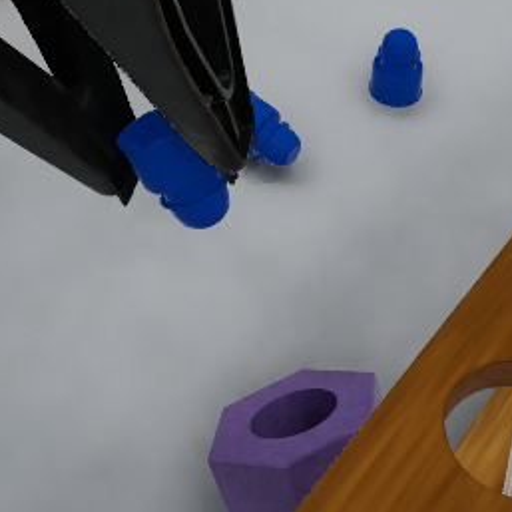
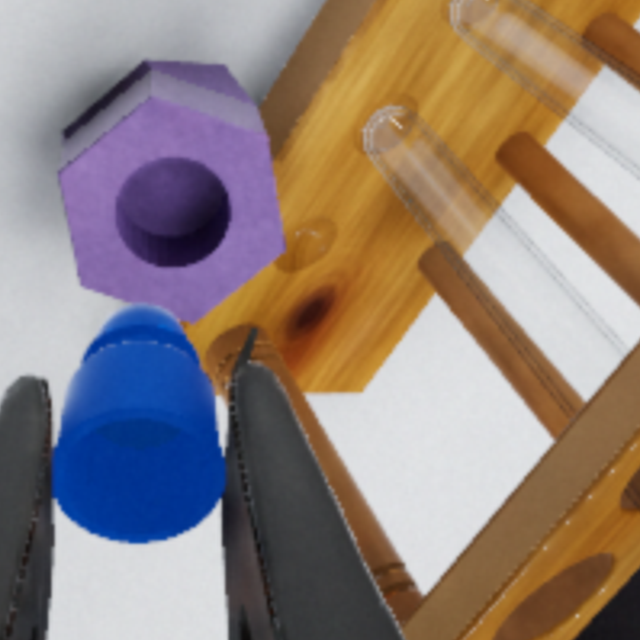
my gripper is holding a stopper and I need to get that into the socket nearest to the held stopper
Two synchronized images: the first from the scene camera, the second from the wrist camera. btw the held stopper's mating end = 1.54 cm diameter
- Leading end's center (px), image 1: (208, 218)
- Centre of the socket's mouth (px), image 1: (293, 412)
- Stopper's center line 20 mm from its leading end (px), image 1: (161, 123)
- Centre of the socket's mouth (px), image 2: (172, 212)
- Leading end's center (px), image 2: (141, 330)
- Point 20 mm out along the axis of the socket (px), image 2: (176, 270)
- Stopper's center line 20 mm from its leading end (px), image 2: (137, 478)
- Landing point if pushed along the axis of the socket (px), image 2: (144, 194)
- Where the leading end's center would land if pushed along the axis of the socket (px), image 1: (277, 407)

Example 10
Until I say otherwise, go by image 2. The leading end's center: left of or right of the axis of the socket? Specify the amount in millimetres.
Left, 4.4 mm

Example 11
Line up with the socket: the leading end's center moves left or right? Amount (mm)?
Right, 4.4 mm

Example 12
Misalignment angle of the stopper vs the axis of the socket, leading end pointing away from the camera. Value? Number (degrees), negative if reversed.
-12

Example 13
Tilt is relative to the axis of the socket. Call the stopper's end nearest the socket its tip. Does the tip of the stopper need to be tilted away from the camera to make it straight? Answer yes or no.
yes

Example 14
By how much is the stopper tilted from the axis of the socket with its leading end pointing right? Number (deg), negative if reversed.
1

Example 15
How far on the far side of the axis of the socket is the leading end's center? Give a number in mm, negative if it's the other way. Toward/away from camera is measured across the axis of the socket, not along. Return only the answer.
-3.0
